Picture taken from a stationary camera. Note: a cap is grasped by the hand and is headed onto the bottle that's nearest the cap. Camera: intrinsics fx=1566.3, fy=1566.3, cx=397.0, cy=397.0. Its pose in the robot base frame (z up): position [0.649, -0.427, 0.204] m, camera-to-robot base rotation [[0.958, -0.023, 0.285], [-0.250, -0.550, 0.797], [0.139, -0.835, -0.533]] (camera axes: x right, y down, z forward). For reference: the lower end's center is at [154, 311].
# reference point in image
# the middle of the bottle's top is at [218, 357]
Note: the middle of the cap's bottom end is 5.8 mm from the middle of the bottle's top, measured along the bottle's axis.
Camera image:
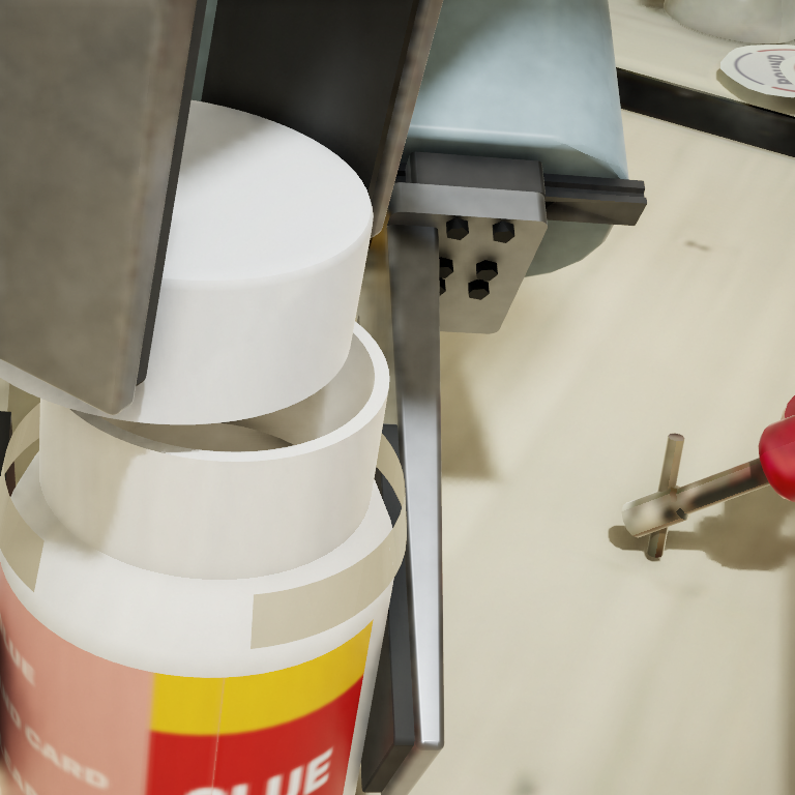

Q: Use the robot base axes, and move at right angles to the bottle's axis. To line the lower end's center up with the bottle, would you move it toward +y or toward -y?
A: -y
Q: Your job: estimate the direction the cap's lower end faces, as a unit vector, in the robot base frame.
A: [-0.03, 0.01, -1.00]
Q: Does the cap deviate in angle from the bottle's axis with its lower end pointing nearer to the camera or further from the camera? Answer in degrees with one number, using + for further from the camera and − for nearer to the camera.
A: 0.3
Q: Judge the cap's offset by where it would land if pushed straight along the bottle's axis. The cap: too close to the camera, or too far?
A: Too far
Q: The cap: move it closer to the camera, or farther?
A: Closer
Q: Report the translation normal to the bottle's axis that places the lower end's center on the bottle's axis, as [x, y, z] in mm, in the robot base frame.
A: [8.5, -2.7, 0.0]
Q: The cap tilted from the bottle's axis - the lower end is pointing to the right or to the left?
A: left
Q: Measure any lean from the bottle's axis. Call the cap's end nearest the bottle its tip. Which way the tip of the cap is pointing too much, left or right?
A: It points too much to the left.
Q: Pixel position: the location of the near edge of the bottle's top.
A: [214, 459]
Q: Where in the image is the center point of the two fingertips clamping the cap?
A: [169, 262]
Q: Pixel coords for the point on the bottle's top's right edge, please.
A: [391, 371]
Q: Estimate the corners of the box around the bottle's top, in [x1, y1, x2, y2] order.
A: [41, 274, 388, 457]
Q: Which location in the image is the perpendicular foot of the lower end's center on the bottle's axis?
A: [222, 320]
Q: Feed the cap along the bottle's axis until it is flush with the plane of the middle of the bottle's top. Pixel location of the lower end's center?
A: [152, 348]
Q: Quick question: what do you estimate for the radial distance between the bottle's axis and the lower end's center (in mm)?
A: 8.9
